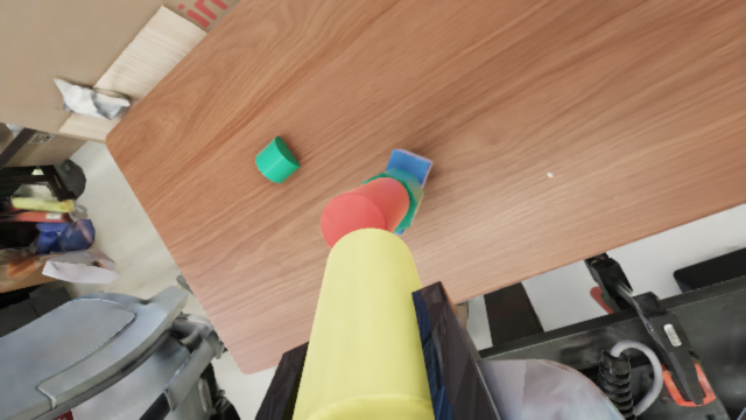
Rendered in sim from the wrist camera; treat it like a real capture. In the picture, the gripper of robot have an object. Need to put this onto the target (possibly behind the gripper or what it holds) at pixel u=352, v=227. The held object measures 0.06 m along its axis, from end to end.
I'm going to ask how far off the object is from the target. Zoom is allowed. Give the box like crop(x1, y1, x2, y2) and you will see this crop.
crop(150, 0, 570, 420)
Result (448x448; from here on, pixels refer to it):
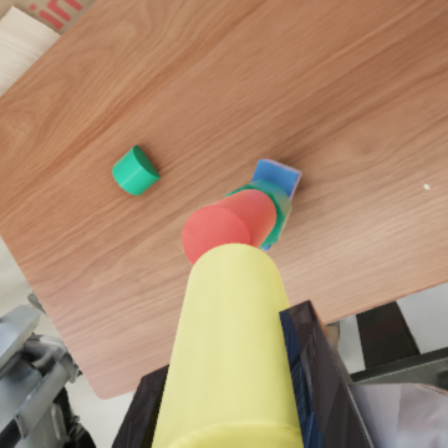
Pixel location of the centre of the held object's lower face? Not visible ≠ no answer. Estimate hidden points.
[234, 285]
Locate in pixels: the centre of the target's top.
[215, 242]
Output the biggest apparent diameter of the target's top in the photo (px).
75
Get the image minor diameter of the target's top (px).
67
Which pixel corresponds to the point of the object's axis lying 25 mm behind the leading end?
[237, 336]
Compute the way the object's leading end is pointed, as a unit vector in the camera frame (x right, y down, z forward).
[-0.04, -0.33, 0.94]
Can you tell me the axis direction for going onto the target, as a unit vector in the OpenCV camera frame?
[0.28, -0.21, 0.94]
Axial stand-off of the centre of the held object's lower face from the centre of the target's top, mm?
22 mm
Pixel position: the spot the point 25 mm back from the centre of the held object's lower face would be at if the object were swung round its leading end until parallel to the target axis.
[206, 324]
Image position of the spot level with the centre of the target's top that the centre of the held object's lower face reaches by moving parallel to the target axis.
[251, 262]
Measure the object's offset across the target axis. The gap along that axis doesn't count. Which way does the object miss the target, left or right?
right
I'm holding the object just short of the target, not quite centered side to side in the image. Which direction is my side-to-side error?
Rightward.
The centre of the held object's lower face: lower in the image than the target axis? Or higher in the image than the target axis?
lower
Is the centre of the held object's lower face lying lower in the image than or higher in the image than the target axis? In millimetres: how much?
7 mm lower
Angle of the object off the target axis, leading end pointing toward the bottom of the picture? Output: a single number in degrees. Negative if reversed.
-6.5
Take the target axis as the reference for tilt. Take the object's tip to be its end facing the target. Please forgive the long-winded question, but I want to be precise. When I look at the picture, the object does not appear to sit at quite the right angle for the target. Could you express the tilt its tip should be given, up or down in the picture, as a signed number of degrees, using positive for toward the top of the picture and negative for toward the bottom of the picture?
-6.5°
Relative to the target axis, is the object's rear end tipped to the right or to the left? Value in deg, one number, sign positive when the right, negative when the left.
+18.2
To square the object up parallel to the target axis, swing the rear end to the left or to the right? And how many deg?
18.2° left
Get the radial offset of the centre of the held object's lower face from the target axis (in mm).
16
